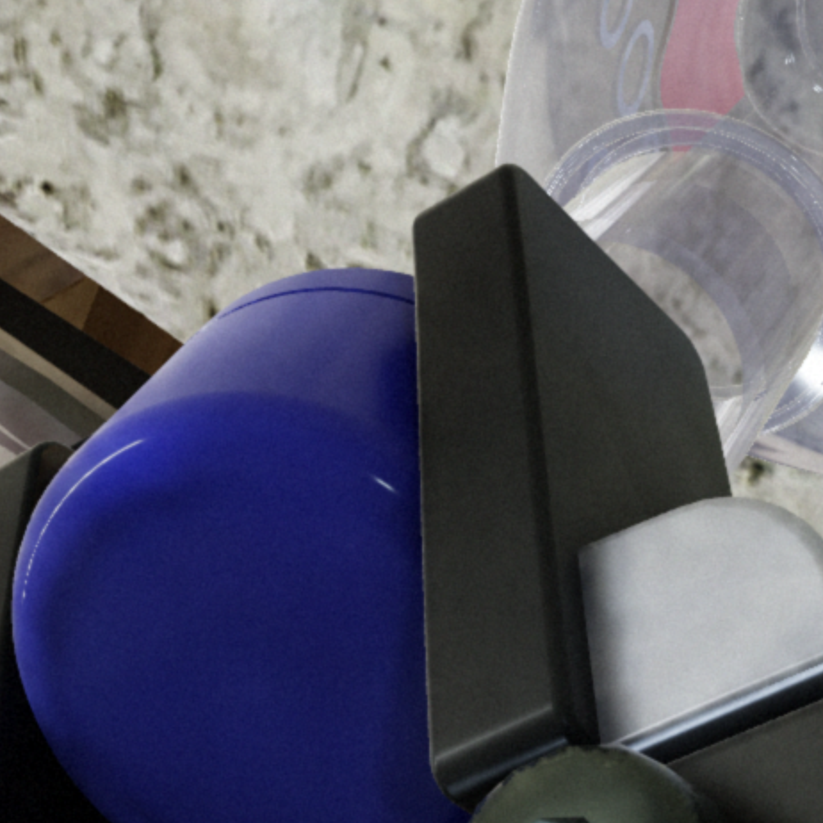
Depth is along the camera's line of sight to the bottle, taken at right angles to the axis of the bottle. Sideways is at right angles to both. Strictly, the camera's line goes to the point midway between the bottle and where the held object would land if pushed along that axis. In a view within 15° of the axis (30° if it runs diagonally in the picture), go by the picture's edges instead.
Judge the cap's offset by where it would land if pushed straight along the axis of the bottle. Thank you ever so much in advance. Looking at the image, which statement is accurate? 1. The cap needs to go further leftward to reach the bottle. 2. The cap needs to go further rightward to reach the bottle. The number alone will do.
2
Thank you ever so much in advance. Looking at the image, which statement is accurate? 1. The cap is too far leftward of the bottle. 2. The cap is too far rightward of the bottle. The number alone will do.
1
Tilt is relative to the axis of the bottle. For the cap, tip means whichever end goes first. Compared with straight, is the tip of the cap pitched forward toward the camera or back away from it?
The tip is pitched back away from the camera.
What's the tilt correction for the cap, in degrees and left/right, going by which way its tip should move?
7° right
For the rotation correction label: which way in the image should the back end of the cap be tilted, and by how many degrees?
Left, 7°
